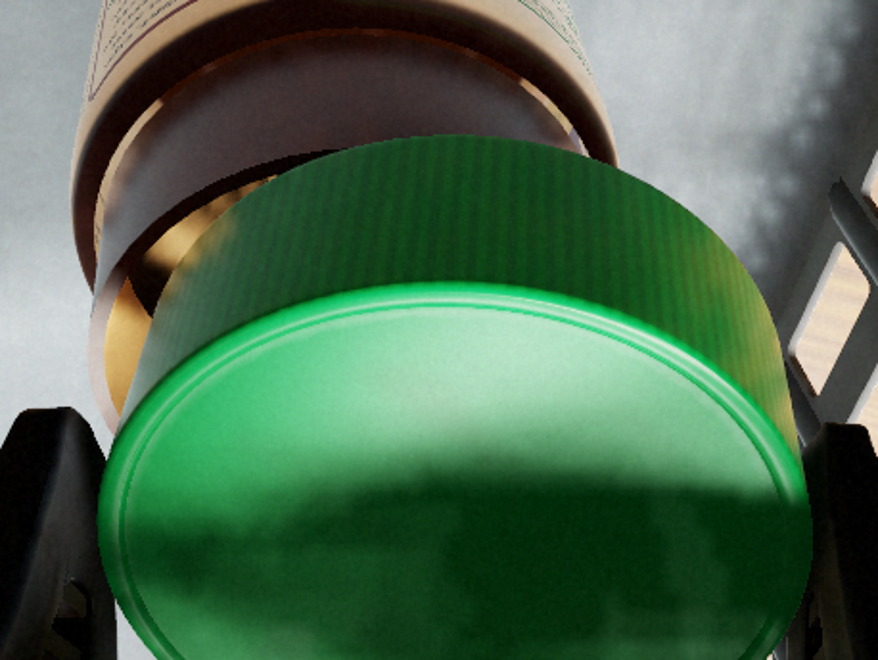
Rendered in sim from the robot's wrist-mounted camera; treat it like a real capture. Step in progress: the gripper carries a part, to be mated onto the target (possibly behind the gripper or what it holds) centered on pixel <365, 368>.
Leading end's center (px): x=465, y=411
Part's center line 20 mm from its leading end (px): x=457, y=549
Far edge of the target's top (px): x=390, y=537
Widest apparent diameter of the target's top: 544 px
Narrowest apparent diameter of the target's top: 389 px
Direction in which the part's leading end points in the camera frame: [0.01, -0.62, 0.78]
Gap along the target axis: 7.9 mm
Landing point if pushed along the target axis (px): x=458, y=360
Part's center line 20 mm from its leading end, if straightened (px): x=487, y=559

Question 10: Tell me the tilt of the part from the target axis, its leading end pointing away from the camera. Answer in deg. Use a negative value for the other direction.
5

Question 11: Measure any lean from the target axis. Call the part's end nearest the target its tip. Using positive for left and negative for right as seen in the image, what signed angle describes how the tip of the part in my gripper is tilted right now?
-8°

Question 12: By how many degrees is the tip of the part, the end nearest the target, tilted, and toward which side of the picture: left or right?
8° to the right

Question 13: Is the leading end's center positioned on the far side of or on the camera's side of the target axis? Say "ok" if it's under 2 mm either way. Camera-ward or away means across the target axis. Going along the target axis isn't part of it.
ok
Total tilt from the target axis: 10°
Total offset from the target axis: 10.3 mm
